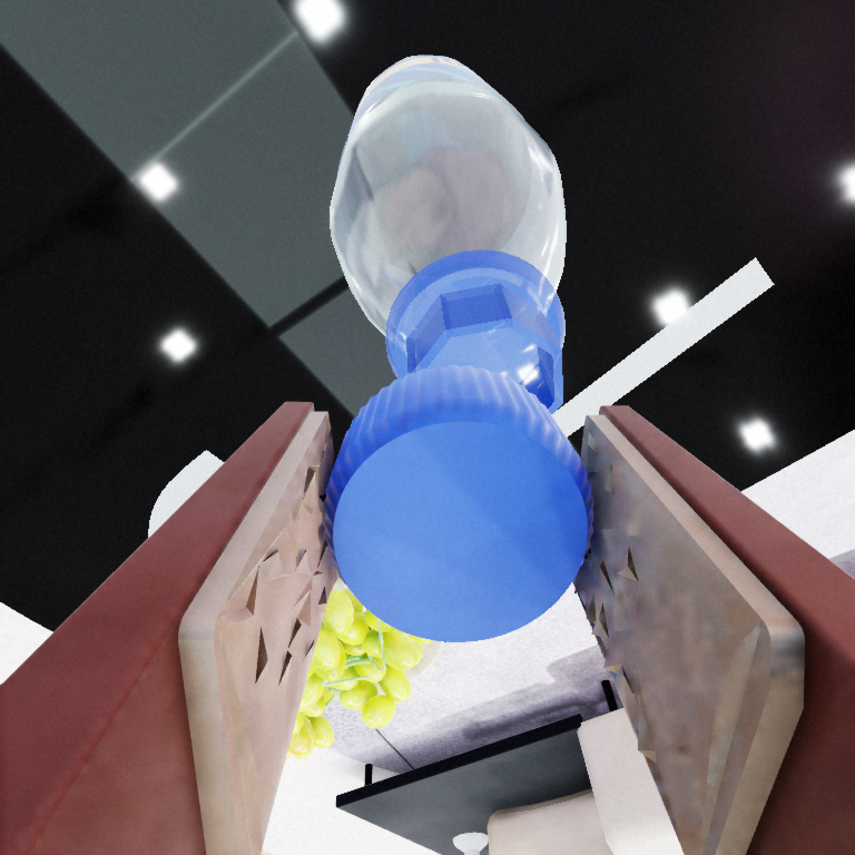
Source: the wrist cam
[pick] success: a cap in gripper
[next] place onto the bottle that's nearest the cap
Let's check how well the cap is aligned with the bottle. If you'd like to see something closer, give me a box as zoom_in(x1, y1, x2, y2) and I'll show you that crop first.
zoom_in(210, 220, 690, 700)
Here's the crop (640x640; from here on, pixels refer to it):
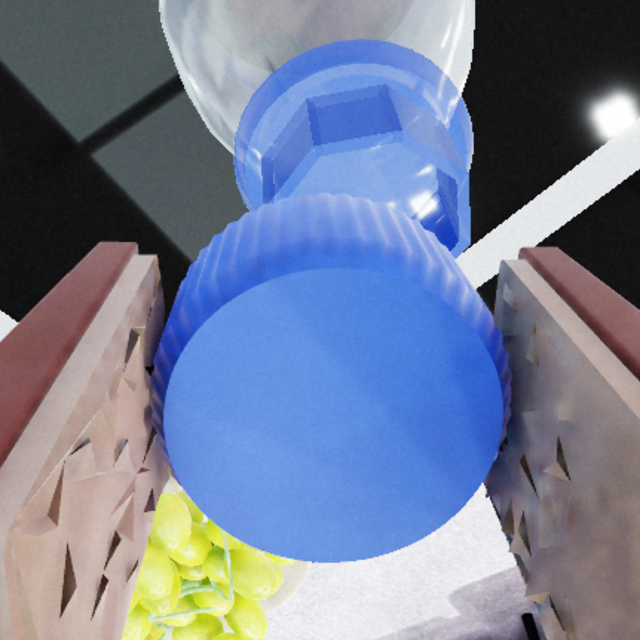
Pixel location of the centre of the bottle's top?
(369, 227)
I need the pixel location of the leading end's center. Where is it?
(323, 340)
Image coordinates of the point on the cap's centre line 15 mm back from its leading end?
(332, 420)
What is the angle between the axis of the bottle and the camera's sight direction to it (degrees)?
34.6°
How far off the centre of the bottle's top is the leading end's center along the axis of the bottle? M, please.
0.017 m
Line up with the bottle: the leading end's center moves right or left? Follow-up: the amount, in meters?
Right, 0.007 m
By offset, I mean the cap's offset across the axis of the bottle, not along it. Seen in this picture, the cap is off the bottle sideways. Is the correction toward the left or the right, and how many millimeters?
Toward the right, 7 mm
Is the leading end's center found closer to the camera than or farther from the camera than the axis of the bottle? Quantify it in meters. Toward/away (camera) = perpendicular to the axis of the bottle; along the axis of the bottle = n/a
Farther, 0.001 m
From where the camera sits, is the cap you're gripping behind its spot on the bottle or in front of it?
Behind
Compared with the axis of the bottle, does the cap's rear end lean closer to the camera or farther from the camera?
Closer
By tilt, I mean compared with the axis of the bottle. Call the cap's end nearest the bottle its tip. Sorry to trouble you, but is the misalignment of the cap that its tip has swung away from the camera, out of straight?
Yes
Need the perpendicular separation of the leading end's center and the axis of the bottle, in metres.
0.007 m
